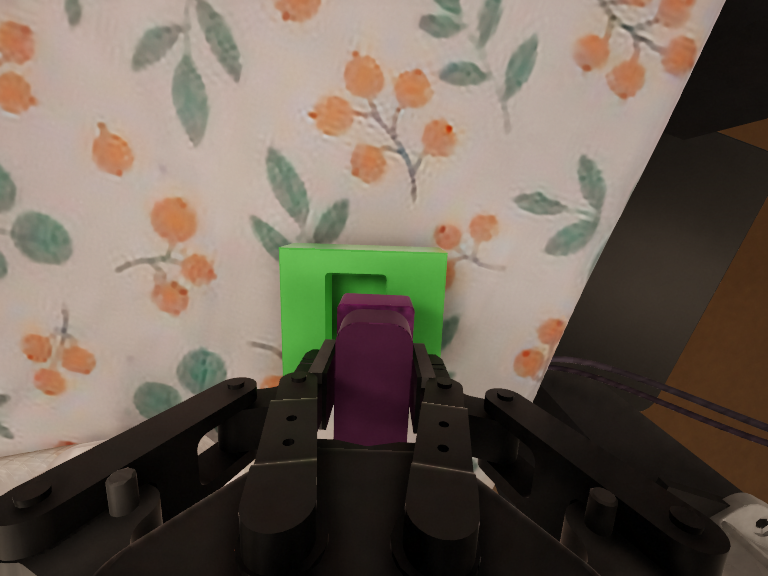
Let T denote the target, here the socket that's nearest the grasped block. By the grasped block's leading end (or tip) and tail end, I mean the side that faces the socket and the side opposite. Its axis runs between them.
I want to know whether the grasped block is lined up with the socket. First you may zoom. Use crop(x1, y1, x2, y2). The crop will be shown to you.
crop(190, 190, 460, 460)
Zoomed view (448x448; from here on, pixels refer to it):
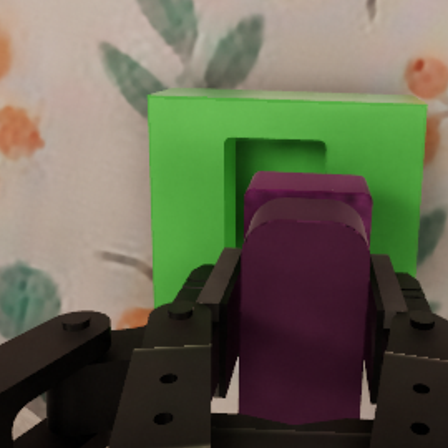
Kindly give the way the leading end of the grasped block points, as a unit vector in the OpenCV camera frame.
[-0.01, -0.21, 0.98]
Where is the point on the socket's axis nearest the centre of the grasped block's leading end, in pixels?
(265, 263)
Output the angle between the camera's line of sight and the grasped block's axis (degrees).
24°
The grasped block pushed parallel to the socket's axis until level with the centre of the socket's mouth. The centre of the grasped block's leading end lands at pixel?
(308, 249)
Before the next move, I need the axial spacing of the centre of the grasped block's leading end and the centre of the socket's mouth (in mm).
24.2 mm
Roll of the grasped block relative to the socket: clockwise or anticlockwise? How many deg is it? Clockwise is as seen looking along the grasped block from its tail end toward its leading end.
Clockwise, 1°
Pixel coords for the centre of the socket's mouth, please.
(273, 235)
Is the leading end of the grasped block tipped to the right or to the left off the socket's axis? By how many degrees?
Left, 1°
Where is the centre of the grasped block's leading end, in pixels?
(305, 279)
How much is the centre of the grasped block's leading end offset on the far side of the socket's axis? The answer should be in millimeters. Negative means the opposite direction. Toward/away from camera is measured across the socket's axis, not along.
2.7
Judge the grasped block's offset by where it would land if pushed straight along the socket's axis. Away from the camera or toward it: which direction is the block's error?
Away from the camera.
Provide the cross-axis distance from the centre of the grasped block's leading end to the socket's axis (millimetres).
12.3 mm
